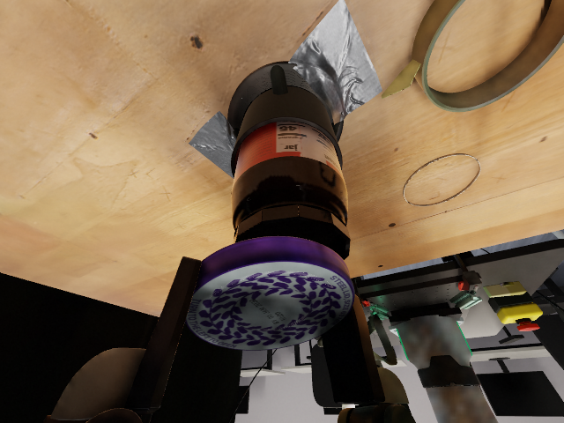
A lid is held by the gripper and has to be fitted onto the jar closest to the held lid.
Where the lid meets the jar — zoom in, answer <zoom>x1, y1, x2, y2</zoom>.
<zoom>130, 50, 460, 380</zoom>
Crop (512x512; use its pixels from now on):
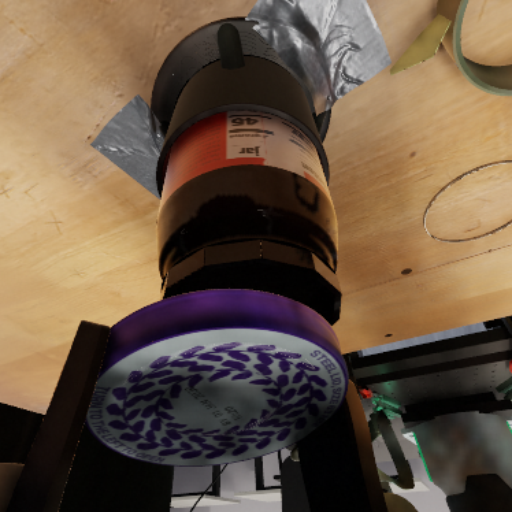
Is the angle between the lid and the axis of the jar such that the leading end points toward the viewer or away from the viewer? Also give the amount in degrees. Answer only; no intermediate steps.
Away, 11 degrees
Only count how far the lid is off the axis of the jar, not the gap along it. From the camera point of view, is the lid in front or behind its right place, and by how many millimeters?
In front, 6.5 mm
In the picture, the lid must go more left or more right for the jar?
More right
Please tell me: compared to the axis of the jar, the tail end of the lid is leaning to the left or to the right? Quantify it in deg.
Right, 6 degrees
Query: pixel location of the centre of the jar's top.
(250, 317)
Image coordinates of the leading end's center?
(217, 378)
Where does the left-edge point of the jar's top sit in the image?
(158, 318)
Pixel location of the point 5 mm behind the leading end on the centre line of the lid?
(219, 395)
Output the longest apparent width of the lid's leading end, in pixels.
255 px
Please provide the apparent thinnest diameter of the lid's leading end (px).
147 px
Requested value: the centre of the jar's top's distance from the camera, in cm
11.0 cm
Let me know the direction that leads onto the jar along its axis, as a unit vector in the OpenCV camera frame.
[-0.01, -0.74, 0.67]
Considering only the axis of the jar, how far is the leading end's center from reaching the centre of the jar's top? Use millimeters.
22.1 mm
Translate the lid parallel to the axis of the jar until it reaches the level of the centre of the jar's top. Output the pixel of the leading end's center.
(219, 307)
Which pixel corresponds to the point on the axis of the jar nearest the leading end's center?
(253, 386)
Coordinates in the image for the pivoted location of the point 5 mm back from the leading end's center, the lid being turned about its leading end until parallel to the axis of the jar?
(217, 397)
